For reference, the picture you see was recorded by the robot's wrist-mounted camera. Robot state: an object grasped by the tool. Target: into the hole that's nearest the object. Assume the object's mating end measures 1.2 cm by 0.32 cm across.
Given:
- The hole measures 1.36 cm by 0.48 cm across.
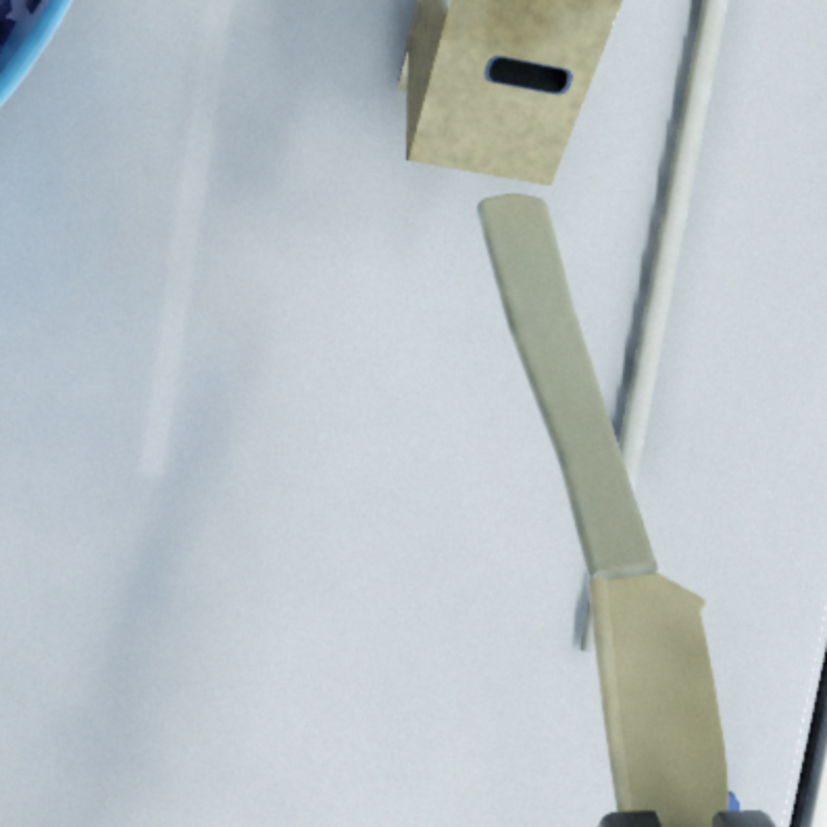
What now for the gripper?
Swing the object's tail end 7° to the left and 7° away from the viewer, pivoting on its leading end. Turn it 8° clockwise, as seen from its tail end. Shift the object 3.8 mm to the right and 2.4 mm toward the viewer. Then push it straight in.
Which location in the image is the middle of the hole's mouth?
(528, 75)
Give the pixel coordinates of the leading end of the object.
(509, 198)
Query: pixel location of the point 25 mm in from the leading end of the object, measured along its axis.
(532, 298)
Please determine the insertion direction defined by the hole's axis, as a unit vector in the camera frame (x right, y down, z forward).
[0.01, -0.91, 0.41]
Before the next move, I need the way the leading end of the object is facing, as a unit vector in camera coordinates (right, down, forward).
[-0.10, -0.84, 0.53]
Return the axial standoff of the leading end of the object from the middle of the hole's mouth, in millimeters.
25.4
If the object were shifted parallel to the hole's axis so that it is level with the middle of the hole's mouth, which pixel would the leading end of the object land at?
(506, 89)
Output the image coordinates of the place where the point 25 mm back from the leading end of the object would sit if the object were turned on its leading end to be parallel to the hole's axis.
(512, 315)
